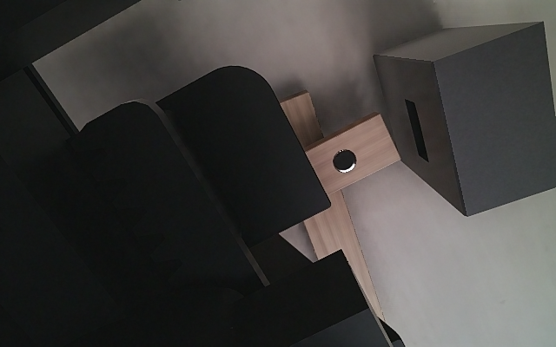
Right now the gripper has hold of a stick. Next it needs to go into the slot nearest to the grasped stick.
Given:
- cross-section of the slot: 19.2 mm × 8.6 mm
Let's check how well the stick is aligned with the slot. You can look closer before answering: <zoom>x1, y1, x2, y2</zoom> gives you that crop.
<zoom>280, 70, 450, 240</zoom>
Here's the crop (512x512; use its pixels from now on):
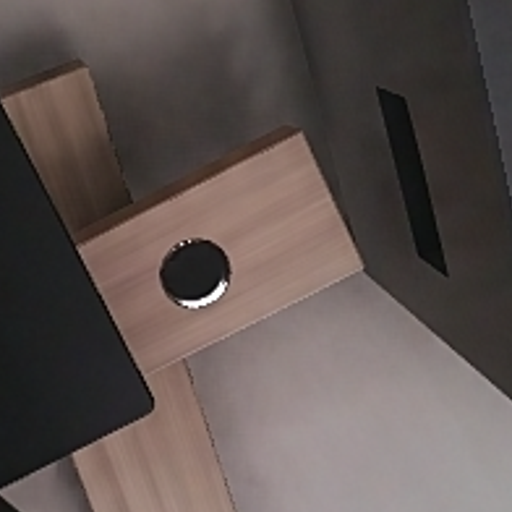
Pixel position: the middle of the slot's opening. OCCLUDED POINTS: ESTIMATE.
(412, 181)
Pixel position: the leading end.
(326, 194)
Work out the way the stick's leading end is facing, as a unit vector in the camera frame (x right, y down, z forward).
[0.89, -0.45, -0.10]
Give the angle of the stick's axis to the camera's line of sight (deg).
79.2
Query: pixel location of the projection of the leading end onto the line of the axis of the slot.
(358, 200)
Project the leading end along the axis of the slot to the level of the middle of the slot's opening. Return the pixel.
(375, 177)
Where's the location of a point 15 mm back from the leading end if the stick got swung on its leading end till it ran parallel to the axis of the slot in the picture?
(199, 239)
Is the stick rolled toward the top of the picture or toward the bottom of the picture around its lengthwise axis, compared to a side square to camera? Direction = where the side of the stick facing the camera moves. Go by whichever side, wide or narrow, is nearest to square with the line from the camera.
Down
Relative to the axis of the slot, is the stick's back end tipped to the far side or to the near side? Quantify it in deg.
1.4° to the far side
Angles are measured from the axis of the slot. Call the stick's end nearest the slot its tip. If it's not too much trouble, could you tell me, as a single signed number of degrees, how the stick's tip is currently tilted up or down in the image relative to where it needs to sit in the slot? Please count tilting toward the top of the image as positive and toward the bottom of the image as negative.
+7.7°
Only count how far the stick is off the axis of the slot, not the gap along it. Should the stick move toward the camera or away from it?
toward
